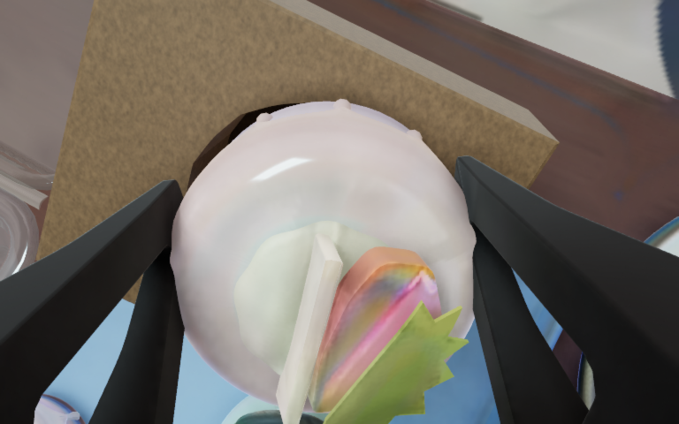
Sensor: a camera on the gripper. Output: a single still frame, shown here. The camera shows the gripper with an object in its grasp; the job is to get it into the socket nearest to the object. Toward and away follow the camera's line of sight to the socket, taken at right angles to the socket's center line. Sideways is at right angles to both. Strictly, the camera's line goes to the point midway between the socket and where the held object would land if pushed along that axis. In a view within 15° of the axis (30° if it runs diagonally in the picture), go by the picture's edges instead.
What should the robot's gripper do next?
Swing the object's rear end 6 degrees to the left and 5 degrees further from the camera, pivoting on its leading end. Shift the object 6 mm to the left and 5 mm further from the camera. Then slide it straight in.
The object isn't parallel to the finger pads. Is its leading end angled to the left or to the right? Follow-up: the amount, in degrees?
0 degrees
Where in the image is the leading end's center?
(327, 228)
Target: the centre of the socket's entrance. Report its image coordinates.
(304, 227)
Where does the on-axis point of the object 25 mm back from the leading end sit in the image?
(326, 271)
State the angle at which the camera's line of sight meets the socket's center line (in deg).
27
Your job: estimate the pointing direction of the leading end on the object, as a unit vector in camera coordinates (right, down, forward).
[-0.01, -0.35, 0.94]
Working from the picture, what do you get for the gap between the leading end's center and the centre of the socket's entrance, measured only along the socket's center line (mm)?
5
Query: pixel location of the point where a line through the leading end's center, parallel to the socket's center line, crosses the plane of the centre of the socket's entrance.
(330, 220)
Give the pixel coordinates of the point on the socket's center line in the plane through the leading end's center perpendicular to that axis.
(301, 234)
